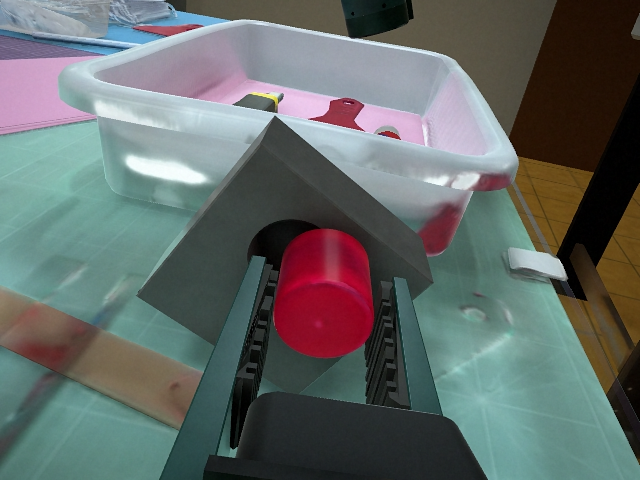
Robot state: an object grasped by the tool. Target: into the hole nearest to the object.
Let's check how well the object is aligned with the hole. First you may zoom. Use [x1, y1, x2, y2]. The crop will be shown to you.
[190, 170, 490, 470]
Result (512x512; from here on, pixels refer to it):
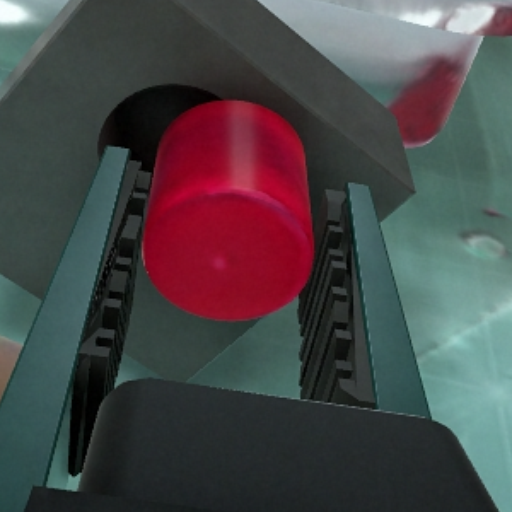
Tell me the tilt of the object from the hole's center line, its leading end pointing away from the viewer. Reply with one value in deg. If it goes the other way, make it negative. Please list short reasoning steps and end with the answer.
Leading end at (230, 161)
20 mm back along its center line: (225, 228)
If it were straight, that would be at (225, 223)
The difference has a component of 5.5 px away from the viewer
At about 4.69 px/mm, that's 5.5 / 4.69 = 1.2 mm
Its back end leans asin(1.2 / 20) = 3° that way, so its leading end points toward the viewer
Answer: -3
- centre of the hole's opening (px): (175, 153)
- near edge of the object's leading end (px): (241, 99)
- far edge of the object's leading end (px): (220, 218)
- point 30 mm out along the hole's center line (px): (155, 248)
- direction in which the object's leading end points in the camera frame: [0.05, -0.54, 0.84]
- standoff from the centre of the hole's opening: 1.8 mm
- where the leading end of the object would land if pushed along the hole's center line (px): (231, 156)
